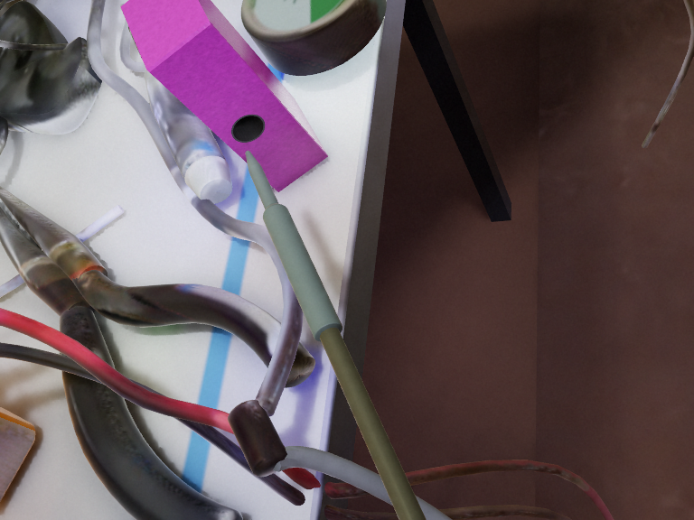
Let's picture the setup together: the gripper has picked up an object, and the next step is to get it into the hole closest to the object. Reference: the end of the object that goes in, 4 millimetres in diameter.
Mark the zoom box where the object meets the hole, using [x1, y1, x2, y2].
[170, 80, 320, 230]
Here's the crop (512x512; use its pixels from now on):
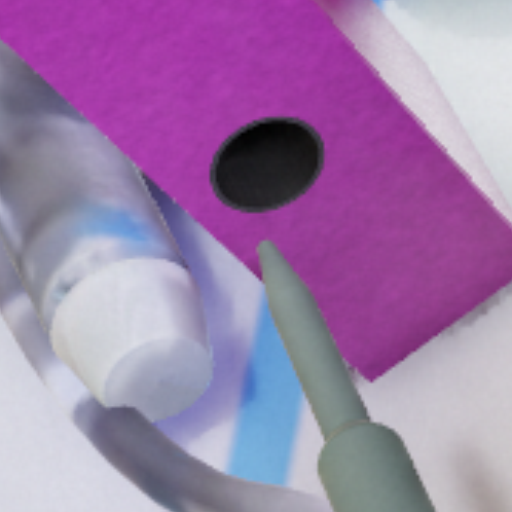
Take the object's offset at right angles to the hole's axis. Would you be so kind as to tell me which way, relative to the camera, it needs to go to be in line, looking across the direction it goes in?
Away from the camera
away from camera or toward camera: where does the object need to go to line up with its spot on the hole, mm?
away from camera, 3.1 mm
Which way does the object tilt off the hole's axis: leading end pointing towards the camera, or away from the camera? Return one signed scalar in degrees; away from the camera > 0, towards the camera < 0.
2
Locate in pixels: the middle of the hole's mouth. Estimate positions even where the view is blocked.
(267, 165)
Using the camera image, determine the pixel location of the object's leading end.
(264, 244)
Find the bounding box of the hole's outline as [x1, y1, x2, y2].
[215, 121, 318, 207]
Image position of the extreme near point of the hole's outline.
(249, 128)
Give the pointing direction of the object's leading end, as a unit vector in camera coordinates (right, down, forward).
[-0.36, -0.72, 0.59]
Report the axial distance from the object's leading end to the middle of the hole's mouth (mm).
12.1
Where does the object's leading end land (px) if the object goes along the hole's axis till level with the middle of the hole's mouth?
(222, 158)
